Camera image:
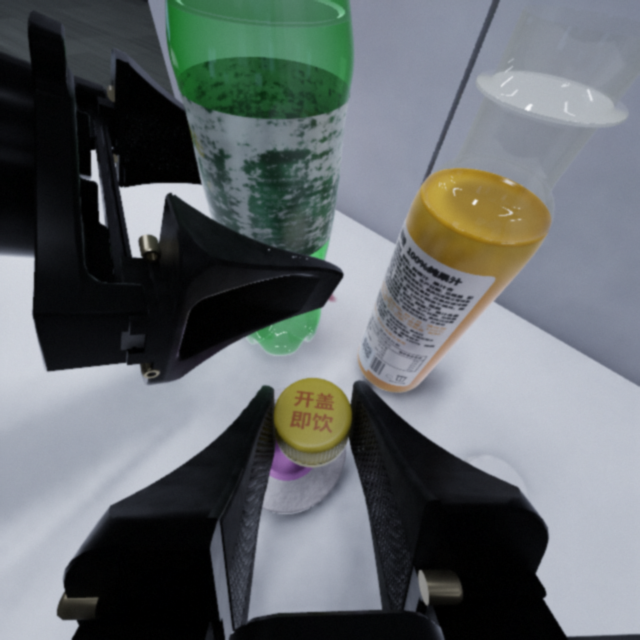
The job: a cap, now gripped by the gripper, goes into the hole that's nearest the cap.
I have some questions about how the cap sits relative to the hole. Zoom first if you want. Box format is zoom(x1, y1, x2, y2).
zoom(210, 370, 390, 550)
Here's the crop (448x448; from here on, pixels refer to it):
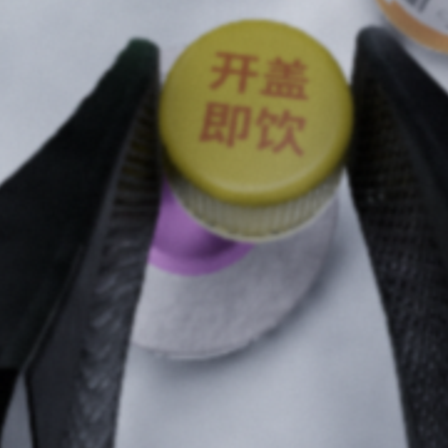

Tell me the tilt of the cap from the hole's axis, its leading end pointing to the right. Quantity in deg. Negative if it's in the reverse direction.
2

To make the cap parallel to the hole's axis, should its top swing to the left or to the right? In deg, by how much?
right, 2 deg

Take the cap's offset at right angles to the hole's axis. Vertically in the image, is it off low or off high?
Low

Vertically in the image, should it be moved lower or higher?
Higher

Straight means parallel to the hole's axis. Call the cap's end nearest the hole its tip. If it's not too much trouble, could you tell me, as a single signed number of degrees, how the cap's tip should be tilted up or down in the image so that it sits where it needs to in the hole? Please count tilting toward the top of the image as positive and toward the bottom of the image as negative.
+7°

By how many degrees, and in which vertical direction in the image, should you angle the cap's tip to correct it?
7° up

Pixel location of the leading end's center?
[254, 144]

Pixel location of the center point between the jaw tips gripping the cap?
[255, 80]

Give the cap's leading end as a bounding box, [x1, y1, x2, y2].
[163, 61, 346, 243]

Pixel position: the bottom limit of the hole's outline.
[191, 259]

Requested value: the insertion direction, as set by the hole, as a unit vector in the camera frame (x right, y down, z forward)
[-0.07, 0.57, 0.82]

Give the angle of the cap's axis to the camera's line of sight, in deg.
22 deg

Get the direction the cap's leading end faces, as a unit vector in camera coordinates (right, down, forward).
[-0.04, 0.67, 0.74]

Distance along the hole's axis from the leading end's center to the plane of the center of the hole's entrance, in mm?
Can't tell exactly when looking along the axis: roughly 49 to 68 mm. A look from the side would settle it.

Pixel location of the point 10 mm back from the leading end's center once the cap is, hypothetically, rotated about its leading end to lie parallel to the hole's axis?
[258, 127]

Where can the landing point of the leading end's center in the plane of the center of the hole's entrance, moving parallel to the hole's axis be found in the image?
[242, 211]

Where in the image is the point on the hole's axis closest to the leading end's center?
[190, 106]

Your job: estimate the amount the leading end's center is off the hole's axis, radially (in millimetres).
12.8 mm
